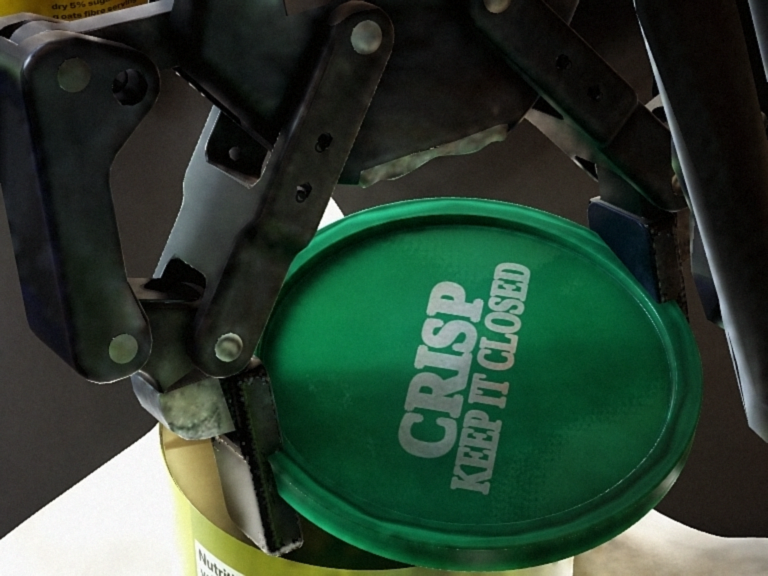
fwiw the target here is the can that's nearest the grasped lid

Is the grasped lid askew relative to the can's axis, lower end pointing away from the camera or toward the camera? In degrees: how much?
away, 7°
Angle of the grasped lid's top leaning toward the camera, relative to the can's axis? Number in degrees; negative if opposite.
7
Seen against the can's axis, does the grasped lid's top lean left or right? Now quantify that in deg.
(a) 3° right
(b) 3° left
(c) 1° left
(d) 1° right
a
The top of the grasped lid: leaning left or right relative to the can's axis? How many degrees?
right, 3°
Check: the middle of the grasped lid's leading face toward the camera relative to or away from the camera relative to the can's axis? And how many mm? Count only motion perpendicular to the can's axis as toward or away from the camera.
toward, 11.9 mm
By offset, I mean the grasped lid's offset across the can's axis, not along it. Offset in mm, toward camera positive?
11.9 mm
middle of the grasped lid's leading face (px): [464, 385]
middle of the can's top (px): [369, 418]
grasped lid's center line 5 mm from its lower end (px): [466, 367]
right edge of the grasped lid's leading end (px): [696, 394]
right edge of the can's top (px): [581, 419]
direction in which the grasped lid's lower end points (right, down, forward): [-0.04, 0.70, 0.71]
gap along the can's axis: 19.2 mm
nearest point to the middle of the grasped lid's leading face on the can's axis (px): [368, 344]
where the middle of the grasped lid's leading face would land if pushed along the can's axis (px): [462, 460]
